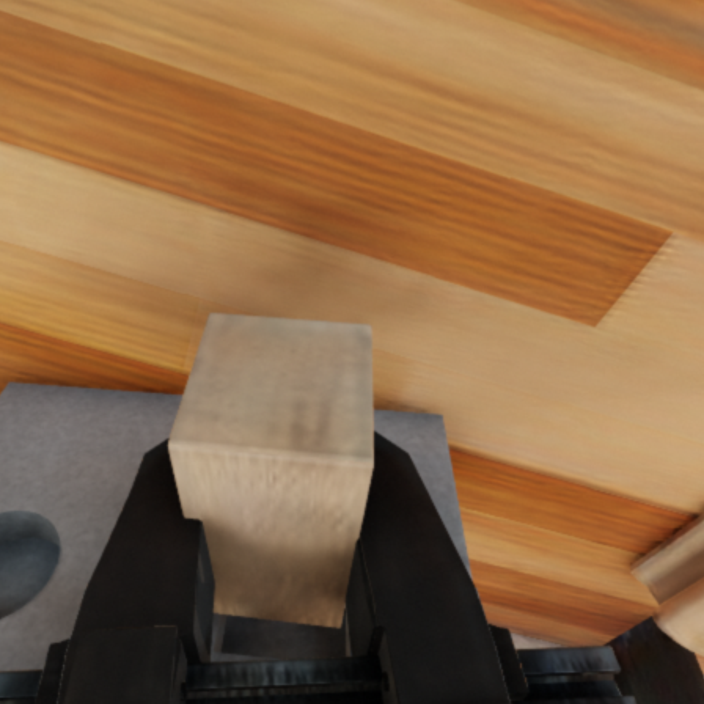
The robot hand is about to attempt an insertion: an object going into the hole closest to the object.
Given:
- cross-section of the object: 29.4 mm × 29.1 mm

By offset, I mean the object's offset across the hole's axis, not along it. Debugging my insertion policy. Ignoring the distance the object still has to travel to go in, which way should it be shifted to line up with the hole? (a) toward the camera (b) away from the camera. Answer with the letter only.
a

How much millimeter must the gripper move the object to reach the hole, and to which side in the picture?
1.8 mm to the right

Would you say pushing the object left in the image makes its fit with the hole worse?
Yes

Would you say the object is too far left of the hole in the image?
Yes

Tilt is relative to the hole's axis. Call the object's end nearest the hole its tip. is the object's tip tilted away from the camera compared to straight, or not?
yes

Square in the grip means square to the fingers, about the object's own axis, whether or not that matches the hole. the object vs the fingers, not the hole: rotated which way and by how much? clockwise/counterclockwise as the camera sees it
clockwise, 8.5°

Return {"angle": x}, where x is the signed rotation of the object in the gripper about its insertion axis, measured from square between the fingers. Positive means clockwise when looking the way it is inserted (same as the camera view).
{"angle": 8.5}

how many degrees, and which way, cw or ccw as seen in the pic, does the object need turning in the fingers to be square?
8.5° ccw
